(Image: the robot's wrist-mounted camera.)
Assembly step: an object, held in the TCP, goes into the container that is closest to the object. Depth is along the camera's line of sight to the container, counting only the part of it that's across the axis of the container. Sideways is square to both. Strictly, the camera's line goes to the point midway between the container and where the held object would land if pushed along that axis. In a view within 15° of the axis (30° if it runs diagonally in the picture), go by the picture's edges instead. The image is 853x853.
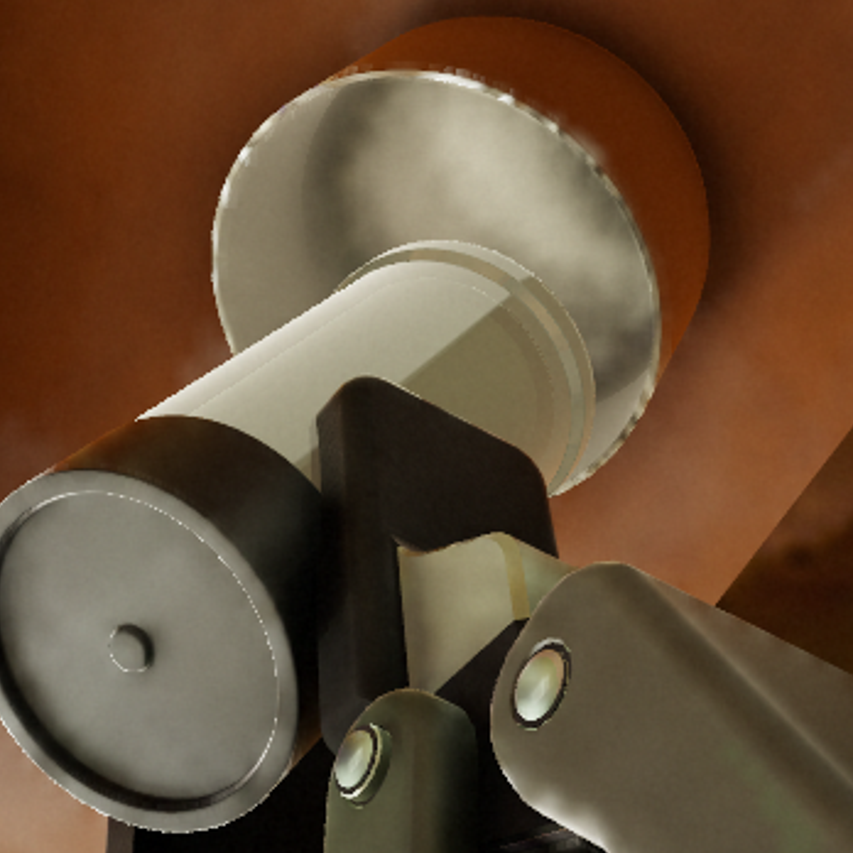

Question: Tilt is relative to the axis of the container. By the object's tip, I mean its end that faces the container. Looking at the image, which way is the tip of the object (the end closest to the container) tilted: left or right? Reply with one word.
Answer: right
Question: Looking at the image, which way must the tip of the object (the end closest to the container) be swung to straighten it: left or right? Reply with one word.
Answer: left
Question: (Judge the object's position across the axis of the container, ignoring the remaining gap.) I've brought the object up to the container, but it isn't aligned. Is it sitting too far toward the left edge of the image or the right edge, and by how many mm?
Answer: The right edge, 9 mm
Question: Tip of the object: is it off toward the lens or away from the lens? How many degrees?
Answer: Away from the lens, 4°
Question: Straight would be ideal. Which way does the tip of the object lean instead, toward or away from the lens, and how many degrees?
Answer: Away from the lens, 4°
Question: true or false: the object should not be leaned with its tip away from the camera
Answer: true
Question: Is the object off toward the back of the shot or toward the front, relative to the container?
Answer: Toward the back
